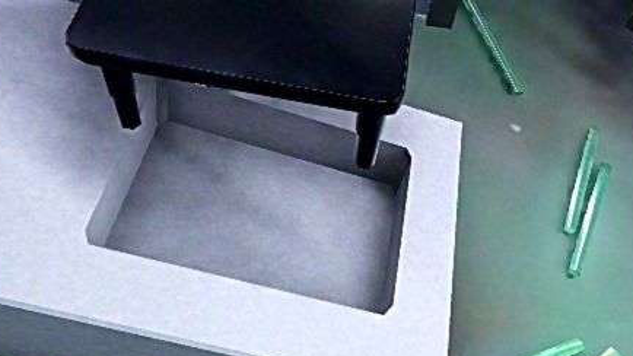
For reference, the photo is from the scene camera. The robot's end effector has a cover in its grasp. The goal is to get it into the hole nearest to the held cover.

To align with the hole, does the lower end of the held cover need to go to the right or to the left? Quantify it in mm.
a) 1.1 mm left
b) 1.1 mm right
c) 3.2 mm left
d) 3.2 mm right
d
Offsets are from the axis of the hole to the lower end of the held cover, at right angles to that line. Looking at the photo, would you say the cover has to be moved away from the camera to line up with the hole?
No
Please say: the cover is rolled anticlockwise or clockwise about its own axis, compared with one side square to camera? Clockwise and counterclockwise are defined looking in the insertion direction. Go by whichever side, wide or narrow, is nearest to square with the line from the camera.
Clockwise
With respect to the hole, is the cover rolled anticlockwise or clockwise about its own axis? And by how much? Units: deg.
Anticlockwise, 1.5 deg
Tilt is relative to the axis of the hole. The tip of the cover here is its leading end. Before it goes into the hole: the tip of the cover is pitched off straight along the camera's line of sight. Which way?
Away from the lens
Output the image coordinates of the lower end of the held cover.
[266, 79]
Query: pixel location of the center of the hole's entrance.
[269, 188]
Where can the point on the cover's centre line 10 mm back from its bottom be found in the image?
[265, 27]
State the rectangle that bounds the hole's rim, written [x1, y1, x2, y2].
[78, 73, 412, 318]
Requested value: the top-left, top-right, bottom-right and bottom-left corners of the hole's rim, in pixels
[159, 73], [412, 148], [392, 318], [78, 241]
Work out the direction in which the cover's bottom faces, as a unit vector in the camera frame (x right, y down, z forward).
[-0.15, 0.48, 0.86]
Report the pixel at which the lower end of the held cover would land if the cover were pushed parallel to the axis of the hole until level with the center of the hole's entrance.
[261, 117]
